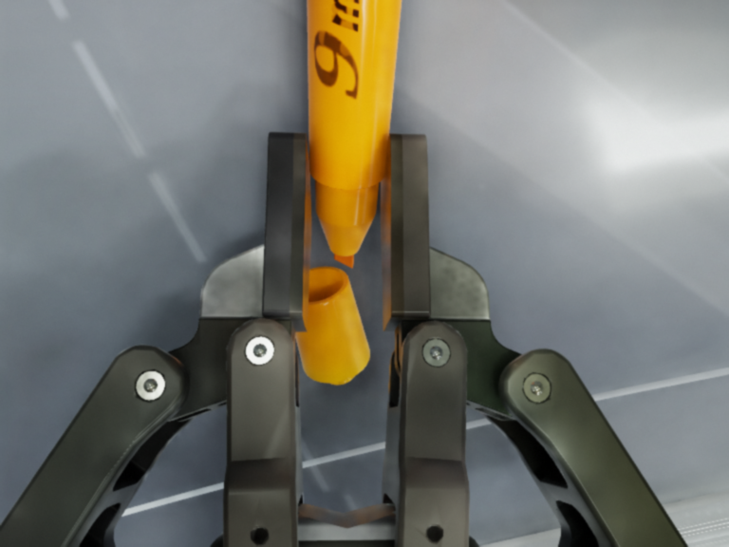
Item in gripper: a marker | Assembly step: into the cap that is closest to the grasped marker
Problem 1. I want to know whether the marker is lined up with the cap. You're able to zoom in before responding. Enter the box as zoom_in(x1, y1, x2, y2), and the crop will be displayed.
zoom_in(230, 120, 450, 340)
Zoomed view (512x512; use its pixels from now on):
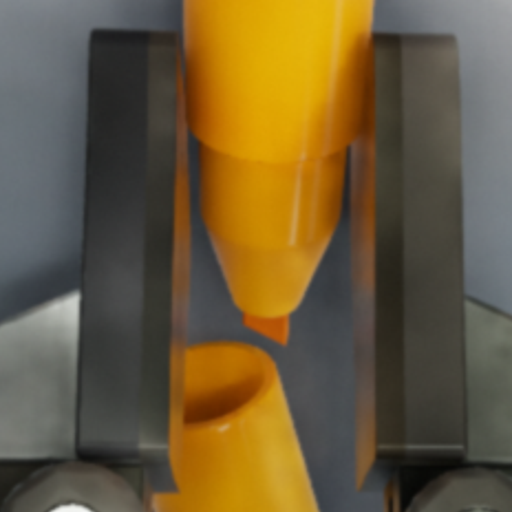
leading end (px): (270, 338)
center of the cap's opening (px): (202, 383)
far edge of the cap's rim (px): (194, 349)
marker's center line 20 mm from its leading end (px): (277, 174)
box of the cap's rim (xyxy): [138, 346, 265, 424]
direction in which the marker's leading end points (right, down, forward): [-0.05, 0.78, 0.62]
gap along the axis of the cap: 2.4 mm
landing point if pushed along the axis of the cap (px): (274, 356)

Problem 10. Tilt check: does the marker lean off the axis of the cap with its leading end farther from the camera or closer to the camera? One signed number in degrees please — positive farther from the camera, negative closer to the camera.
6

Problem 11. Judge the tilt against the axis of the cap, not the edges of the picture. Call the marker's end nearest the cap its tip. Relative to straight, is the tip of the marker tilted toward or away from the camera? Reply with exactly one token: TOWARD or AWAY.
AWAY

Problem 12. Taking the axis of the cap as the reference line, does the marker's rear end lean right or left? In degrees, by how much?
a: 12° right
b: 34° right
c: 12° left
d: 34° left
a

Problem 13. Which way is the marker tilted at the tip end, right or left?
Left

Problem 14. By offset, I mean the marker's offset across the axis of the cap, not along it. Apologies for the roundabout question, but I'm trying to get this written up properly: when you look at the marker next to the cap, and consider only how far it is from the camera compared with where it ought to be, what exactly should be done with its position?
Move it closer to the camera

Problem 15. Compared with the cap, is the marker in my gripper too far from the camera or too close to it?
It's too far from the camera.
